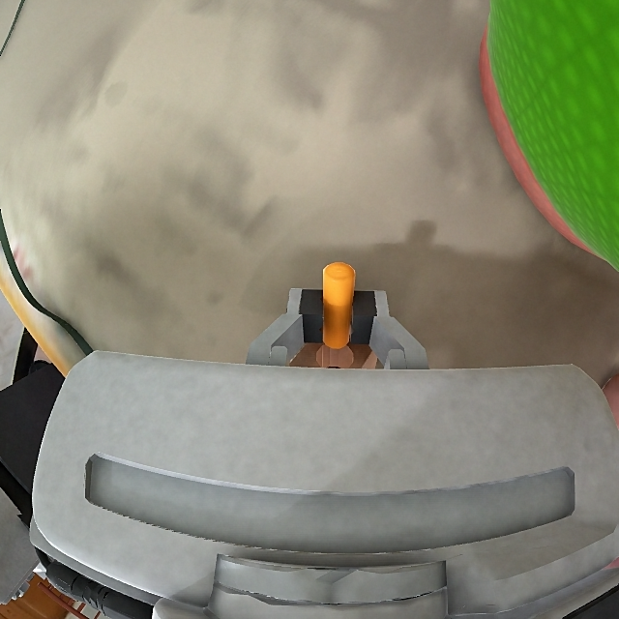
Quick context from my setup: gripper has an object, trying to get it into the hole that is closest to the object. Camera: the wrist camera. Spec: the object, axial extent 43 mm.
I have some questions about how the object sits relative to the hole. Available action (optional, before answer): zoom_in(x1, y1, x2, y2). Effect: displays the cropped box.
zoom_in(260, 250, 420, 410)
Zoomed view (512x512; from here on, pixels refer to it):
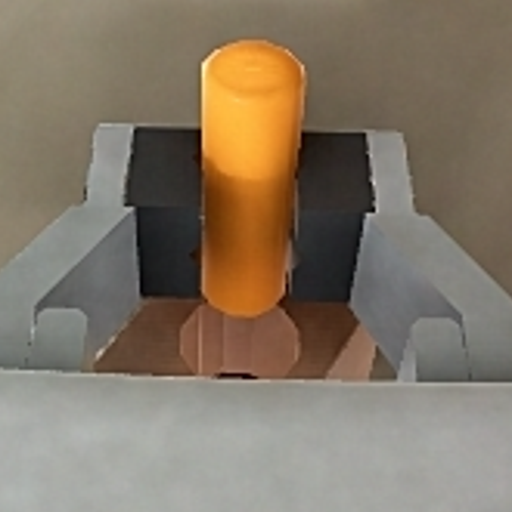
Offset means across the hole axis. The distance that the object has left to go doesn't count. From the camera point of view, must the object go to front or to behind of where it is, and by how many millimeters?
To front, 9 mm
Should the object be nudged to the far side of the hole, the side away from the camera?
No
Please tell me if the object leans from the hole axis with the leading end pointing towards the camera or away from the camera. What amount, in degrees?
1° away
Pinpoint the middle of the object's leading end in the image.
[242, 288]
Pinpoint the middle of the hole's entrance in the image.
[239, 341]
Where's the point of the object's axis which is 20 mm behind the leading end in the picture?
[247, 197]
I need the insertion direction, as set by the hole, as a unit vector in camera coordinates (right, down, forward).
[0.02, 0.70, 0.71]
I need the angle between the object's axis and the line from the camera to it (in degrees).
39
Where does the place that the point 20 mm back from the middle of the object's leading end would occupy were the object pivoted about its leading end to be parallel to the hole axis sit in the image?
[248, 196]
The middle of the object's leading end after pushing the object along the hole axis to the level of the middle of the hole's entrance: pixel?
[242, 296]
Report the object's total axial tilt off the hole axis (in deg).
1
